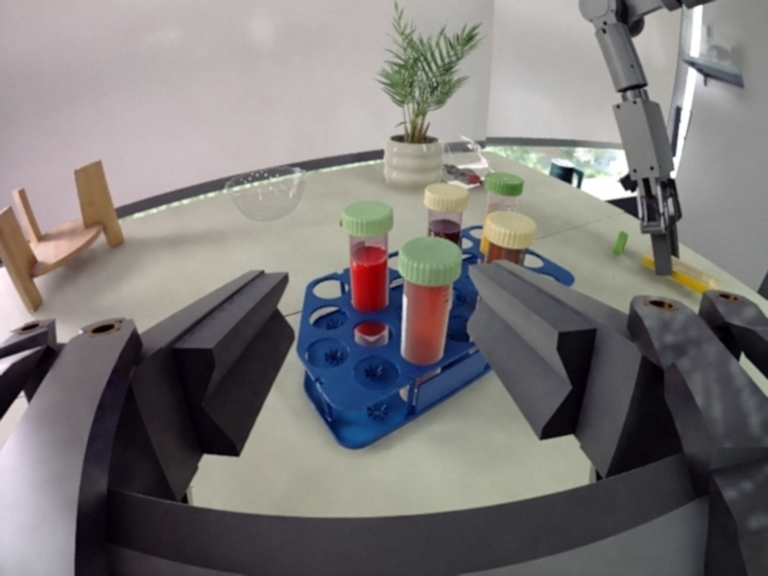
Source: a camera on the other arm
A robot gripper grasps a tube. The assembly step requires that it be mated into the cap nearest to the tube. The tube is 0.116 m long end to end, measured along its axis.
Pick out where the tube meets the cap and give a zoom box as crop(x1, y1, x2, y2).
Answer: crop(600, 190, 710, 300)
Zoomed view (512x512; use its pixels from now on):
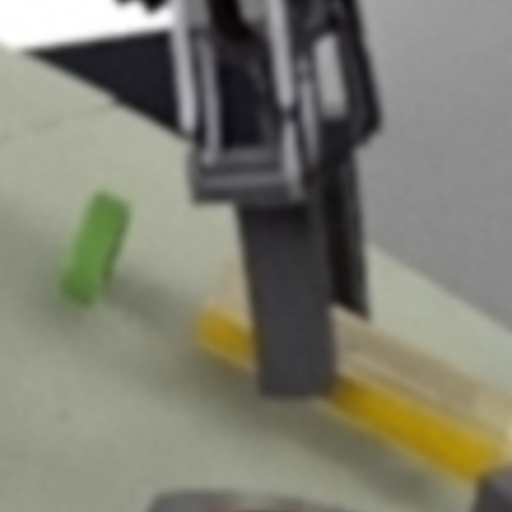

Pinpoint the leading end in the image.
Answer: (215, 300)

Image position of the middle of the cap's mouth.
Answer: (112, 257)

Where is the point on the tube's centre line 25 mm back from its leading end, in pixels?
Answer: (287, 335)

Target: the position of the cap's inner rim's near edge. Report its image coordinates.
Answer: (109, 256)

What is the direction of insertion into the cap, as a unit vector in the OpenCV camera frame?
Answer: [-0.70, -0.43, 0.57]

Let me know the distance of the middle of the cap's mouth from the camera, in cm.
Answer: 53.9 cm

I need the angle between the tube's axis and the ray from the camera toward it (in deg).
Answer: 78

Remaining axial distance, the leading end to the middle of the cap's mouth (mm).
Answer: 35 mm

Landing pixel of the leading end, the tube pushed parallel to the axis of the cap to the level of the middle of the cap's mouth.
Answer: (114, 251)

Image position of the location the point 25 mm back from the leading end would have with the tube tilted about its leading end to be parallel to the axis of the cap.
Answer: (288, 336)

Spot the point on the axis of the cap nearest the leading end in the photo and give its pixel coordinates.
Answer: (213, 306)

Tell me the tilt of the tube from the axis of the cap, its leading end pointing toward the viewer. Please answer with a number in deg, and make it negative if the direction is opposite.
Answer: -12

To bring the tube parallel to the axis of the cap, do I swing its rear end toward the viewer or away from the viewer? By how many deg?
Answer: 12° away

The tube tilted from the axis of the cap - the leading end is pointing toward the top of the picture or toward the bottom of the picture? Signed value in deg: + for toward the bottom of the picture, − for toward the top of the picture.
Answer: 0
